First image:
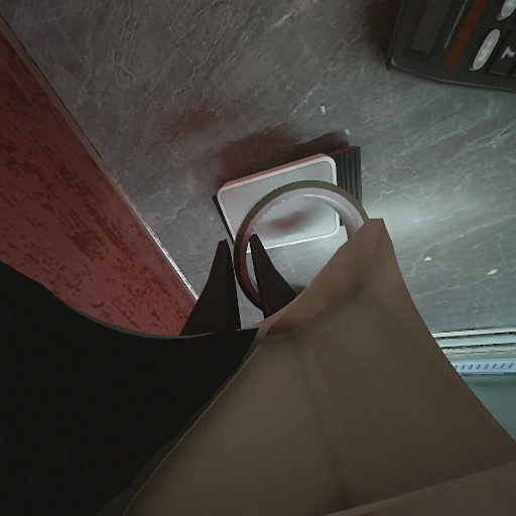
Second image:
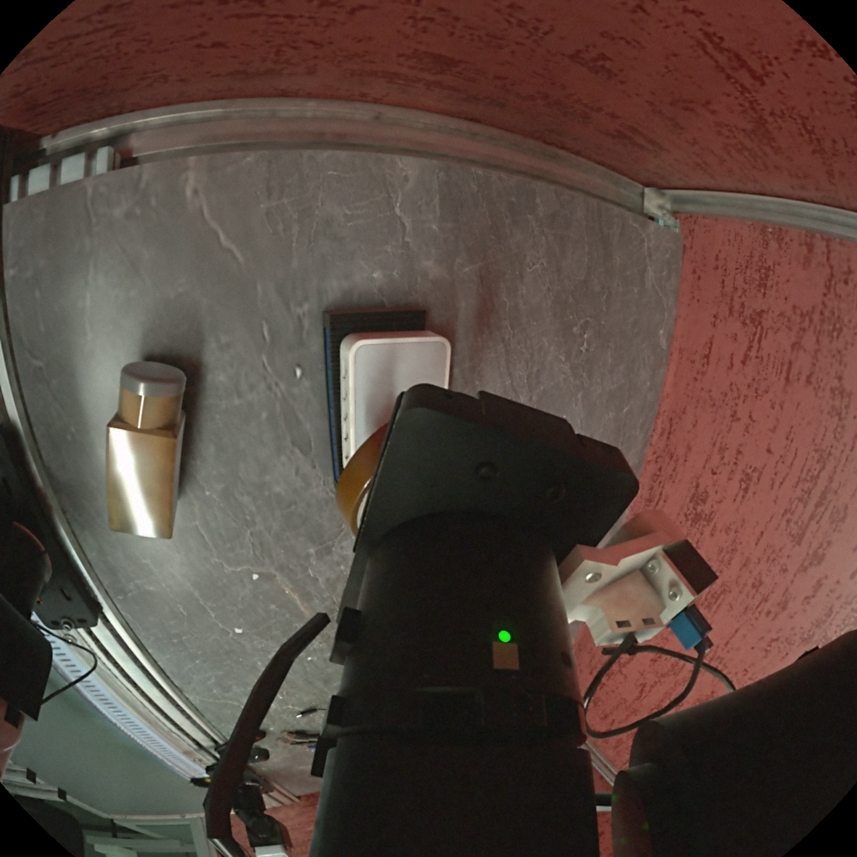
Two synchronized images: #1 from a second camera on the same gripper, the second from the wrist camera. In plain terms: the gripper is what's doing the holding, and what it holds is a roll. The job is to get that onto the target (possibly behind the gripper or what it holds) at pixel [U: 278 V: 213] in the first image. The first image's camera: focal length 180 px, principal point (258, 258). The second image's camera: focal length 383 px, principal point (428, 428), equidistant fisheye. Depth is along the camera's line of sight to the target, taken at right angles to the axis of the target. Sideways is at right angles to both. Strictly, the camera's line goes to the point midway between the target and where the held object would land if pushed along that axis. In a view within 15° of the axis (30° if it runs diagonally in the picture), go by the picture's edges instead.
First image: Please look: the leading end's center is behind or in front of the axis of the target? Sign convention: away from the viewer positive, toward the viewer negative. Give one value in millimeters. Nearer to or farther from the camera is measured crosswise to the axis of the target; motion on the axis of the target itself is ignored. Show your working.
The first image: leading end at (297, 251), target at (278, 213)
The second image: leading end at (408, 467), target at (400, 414)
Let g be the gap along the axis, d the offset away from the first image's camera, and s the offset to the right in the first image
s ≈ 14.3 mm
In the first image it looks 26.0 mm out along the axis: 0.33 g + 0.94 d - 0.12 s = 26.0
In the second image it looks 22.8 mm out along the axis: 0.52 g - 0.71 d + 0.48 s = 22.8
Solving: g = 47.9 mm, d = 12.7 mm
Final answer: 12.7
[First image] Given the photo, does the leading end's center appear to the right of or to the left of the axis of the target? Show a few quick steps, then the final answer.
Leading end at (297, 251), target at (278, 213)
Gap along the axis ≈ 47.7 mm
Pushed straight on, it lands at (294, 225)
Its miss has a component of 15.8 px to the right
Scale that way ≈ 1.1 px/mm
Offset = 15.8 / 1.1 = 14.4 mm
Final answer: Right
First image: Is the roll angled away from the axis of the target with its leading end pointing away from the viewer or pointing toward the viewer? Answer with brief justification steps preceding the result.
Leading end at (297, 251)
10 mm back along its center line: (302, 255)
If it were straight, that would be at (298, 259)
The difference has a component of 3.4 px toward the viewer
At about 1.26 px/mm, that's 3.4 / 1.26 = 2.7 mm
Its tail end leans asin(2.7 / 10) = 16° that way, so its leading end points away from the viewer
Final answer: Away
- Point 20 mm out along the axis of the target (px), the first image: (277, 221)
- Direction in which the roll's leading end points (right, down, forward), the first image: [-0.12, -0.28, 0.95]
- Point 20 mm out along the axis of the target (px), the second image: (413, 425)
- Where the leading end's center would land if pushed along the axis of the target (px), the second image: (379, 433)
